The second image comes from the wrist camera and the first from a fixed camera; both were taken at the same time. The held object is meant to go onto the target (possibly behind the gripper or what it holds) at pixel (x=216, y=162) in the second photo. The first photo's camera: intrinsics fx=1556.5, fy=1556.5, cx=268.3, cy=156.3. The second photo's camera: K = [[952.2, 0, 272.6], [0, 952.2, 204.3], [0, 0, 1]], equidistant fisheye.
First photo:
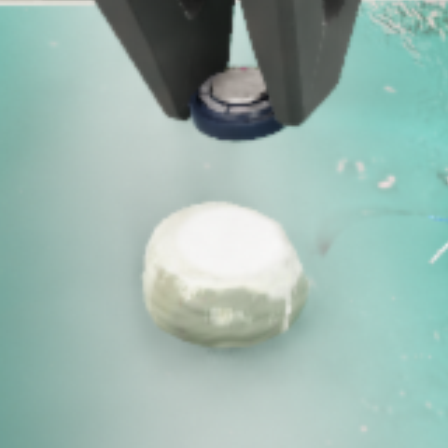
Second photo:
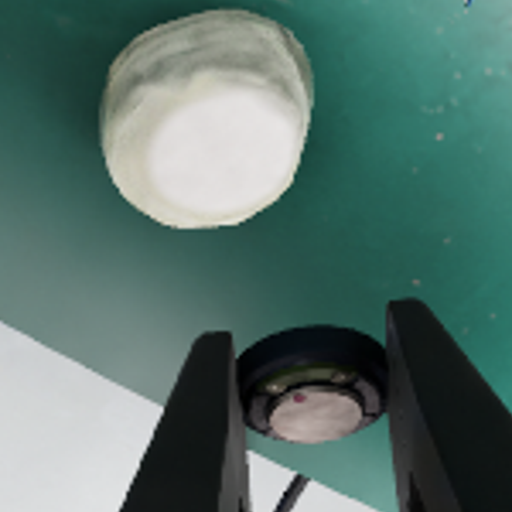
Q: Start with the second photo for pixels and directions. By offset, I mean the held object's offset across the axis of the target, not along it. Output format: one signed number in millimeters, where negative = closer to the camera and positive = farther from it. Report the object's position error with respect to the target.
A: 4.6
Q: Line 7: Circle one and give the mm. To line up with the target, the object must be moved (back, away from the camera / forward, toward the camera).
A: Forward, toward the camera, 4.6 mm
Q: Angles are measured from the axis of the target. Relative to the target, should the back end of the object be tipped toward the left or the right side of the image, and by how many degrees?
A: Toward the right side, 9 degrees
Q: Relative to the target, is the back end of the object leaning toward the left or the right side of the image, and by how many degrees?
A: Toward the left side, 9 degrees
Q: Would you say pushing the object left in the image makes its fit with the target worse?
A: No
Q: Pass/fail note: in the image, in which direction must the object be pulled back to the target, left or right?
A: Left
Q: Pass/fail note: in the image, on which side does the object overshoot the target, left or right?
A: Right
